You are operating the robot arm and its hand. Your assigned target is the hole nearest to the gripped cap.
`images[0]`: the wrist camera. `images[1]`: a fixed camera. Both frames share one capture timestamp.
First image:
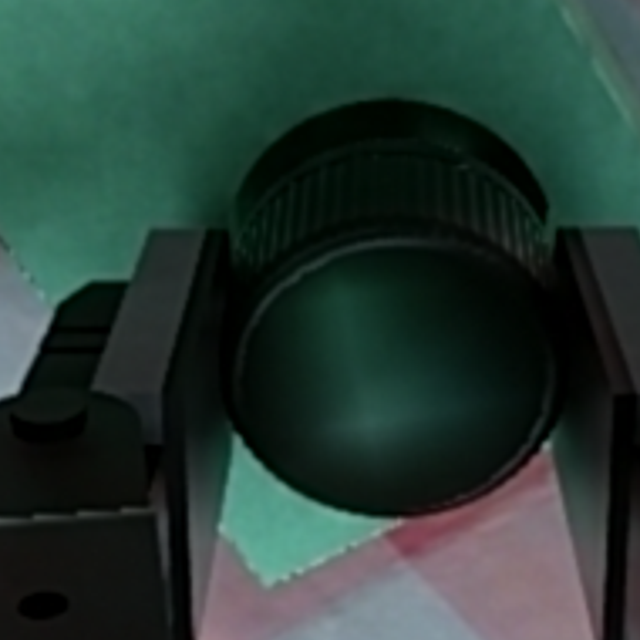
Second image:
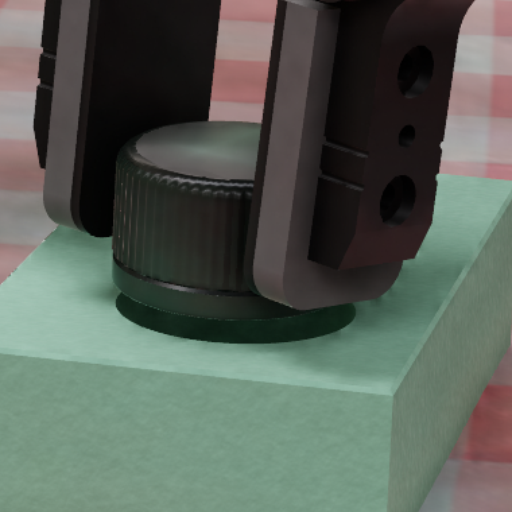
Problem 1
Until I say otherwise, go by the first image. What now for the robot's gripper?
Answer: Move the gripped cap 1.7 mm nearer to the camera. Then slide it straight in.
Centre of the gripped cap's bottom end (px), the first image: [392, 286]
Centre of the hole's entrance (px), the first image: [389, 252]
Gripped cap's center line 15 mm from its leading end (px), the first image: [393, 368]
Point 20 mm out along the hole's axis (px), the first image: [385, 357]
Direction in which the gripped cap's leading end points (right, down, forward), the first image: [0.05, -0.45, 0.89]
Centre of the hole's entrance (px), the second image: [235, 306]
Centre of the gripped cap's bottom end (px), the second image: [229, 282]
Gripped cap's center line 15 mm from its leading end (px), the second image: [234, 169]
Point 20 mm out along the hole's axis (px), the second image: [242, 154]
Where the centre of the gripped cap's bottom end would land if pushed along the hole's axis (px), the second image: [228, 309]
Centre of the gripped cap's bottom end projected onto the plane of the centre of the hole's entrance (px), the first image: [392, 269]
